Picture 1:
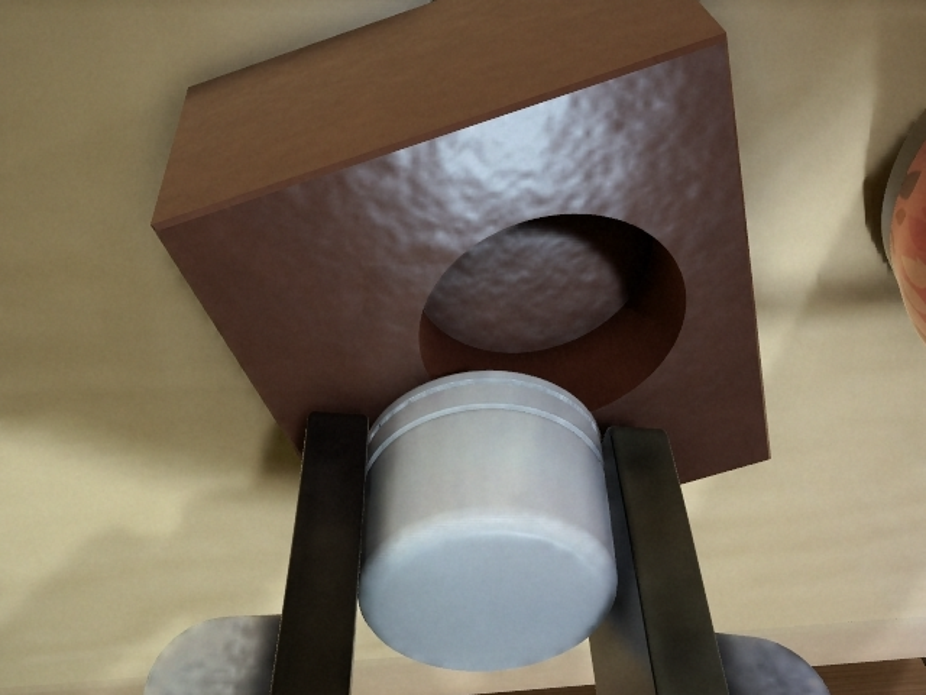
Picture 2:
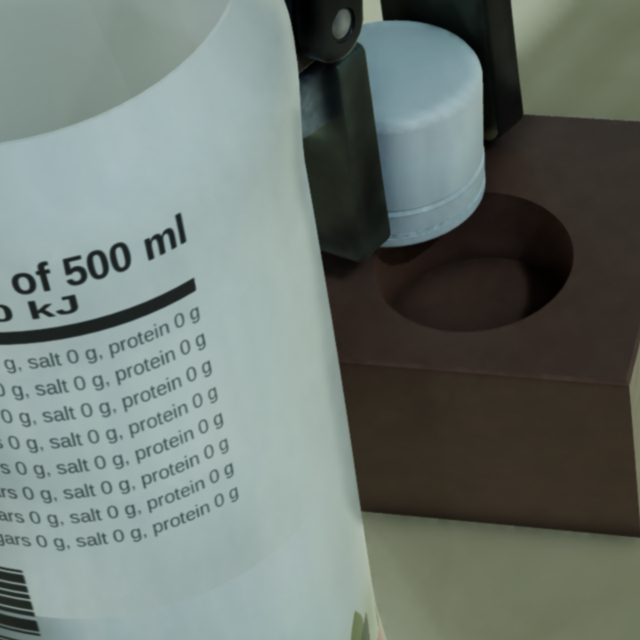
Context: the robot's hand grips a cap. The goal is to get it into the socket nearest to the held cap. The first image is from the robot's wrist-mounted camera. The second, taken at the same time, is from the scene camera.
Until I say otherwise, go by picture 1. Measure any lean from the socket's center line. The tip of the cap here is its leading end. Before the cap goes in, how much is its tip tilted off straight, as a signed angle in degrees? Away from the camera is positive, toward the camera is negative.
+2°
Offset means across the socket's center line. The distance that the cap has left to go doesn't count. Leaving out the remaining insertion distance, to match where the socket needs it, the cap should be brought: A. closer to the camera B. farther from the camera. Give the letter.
A
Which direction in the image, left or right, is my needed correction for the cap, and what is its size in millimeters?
Right, 12.4 mm
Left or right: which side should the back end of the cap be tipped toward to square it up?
Right
